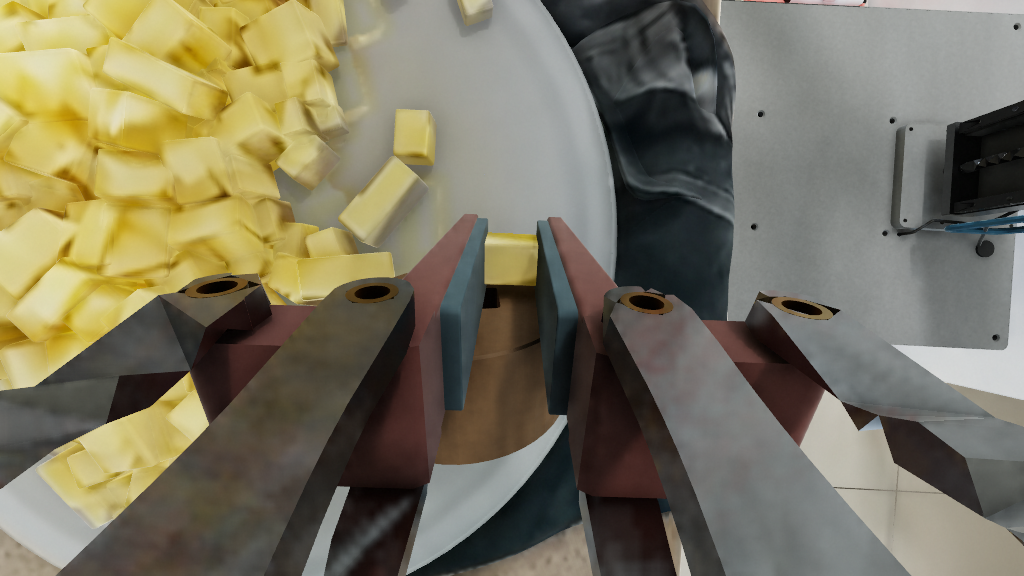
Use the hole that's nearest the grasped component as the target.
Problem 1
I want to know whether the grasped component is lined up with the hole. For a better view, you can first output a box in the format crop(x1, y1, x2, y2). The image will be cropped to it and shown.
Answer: crop(380, 160, 650, 430)
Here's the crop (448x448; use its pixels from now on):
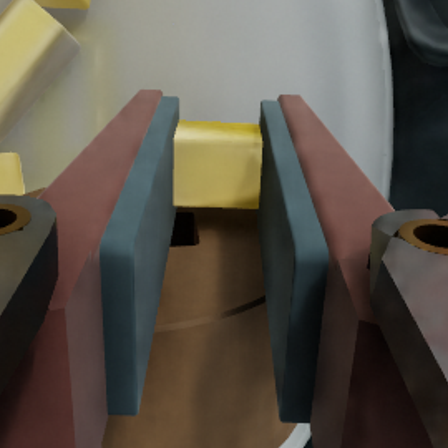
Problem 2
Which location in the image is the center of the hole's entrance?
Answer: [136, 230]
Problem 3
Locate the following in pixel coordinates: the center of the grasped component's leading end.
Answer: [210, 195]
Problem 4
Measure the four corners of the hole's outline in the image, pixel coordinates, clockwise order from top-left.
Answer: [78, 216], [193, 211], [200, 245], [70, 252]
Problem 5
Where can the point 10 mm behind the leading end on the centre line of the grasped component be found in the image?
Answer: [214, 140]
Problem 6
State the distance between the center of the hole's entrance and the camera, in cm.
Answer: 10.9 cm
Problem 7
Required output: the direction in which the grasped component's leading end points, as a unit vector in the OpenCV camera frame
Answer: [-0.08, 0.93, 0.37]
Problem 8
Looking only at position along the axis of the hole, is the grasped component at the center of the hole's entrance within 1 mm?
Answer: no
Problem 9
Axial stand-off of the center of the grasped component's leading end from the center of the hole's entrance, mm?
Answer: 5 mm
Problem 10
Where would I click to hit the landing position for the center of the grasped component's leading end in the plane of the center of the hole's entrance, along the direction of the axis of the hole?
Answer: [210, 222]
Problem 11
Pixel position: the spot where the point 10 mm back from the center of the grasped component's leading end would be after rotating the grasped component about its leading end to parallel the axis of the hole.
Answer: [210, 140]
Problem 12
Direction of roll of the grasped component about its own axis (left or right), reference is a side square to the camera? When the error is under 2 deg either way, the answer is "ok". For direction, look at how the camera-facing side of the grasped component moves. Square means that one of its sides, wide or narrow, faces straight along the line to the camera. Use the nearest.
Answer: right
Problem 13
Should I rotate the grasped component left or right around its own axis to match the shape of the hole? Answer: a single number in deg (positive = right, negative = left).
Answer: 0
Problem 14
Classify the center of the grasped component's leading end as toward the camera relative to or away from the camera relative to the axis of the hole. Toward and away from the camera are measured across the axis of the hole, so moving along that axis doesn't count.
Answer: away
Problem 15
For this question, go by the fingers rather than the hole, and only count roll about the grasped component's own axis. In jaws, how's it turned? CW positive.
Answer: -7°
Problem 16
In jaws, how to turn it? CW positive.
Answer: +7°
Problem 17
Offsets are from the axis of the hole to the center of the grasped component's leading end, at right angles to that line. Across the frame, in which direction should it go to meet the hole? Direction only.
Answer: left
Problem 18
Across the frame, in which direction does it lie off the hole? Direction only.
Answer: right
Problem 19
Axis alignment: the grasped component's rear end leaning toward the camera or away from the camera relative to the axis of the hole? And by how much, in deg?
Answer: away, 1 deg
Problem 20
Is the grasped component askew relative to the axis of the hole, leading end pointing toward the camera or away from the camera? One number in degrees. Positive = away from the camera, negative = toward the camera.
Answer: -1
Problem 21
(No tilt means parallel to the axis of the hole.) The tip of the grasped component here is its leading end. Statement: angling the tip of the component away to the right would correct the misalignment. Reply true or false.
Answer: true
